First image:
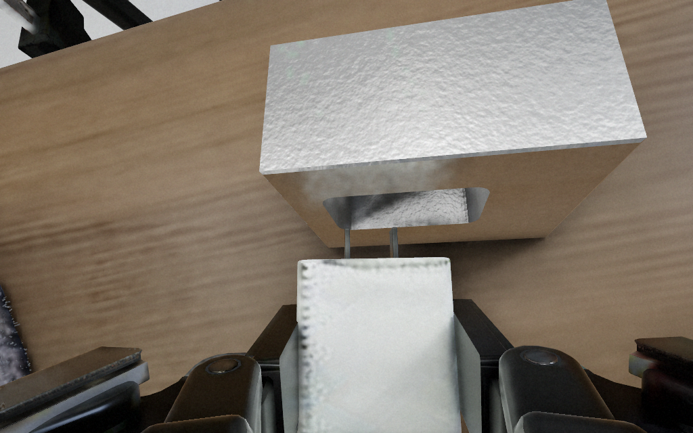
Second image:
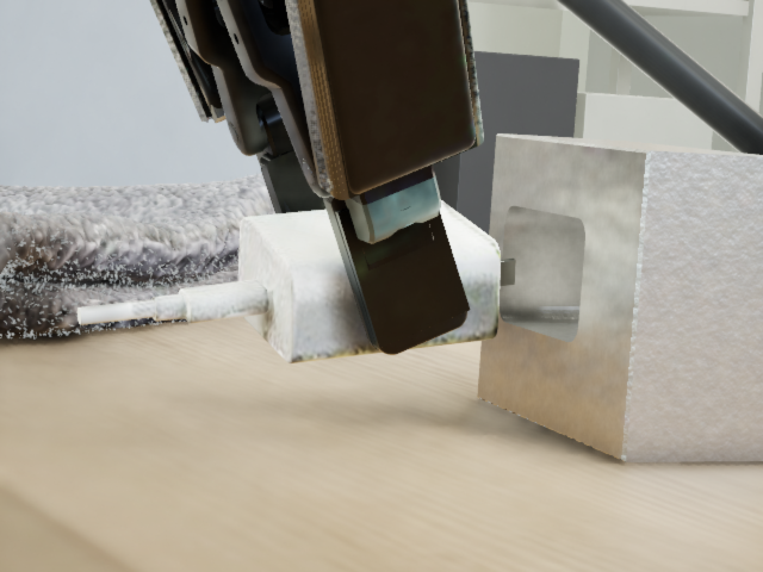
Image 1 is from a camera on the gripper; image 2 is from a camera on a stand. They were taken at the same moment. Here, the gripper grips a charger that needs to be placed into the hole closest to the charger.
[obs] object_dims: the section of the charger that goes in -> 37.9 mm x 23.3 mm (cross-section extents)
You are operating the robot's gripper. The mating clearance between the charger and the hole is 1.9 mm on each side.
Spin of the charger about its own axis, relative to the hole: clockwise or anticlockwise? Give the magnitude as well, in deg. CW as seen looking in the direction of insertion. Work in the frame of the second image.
12° clockwise

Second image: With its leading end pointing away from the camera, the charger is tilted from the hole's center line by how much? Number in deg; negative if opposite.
-1

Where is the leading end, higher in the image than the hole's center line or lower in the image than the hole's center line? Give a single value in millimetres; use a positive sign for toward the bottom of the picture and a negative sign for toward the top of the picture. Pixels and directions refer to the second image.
-1.8

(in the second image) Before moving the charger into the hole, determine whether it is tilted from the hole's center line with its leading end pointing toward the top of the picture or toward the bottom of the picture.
Up

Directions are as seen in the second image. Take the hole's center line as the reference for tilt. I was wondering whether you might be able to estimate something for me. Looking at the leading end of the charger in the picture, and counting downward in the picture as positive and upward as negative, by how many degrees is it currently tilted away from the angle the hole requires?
-8°

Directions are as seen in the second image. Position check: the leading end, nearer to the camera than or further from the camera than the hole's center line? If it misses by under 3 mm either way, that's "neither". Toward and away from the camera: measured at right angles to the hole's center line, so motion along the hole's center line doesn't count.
Further

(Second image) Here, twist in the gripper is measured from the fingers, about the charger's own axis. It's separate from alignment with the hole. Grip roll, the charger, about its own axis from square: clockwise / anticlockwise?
Clockwise
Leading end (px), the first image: [370, 229]
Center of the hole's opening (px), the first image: [404, 211]
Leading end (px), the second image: [503, 262]
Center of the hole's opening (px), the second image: [540, 272]
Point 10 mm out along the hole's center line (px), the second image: [499, 270]
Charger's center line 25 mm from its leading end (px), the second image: [399, 274]
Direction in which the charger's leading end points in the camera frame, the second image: [0.94, -0.10, 0.33]
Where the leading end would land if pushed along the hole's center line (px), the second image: [522, 263]
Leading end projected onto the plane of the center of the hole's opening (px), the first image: [369, 212]
